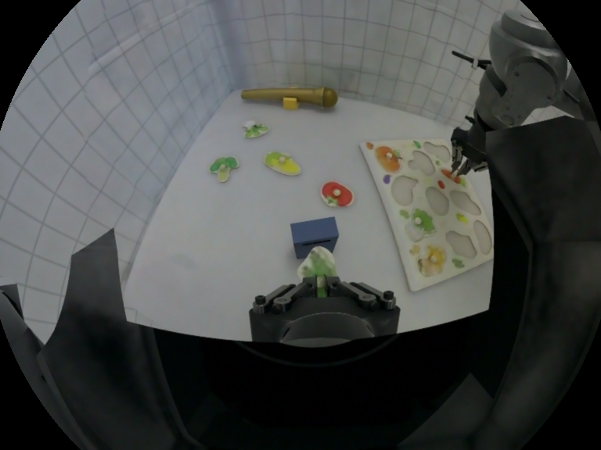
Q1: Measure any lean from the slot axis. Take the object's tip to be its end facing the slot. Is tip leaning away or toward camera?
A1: toward

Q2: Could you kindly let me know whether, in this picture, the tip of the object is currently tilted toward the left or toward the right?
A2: The tip is tilted toward the right.

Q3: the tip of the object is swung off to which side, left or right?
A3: right

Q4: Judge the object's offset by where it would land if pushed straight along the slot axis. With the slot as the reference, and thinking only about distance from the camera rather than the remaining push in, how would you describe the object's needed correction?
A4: Further from the camera
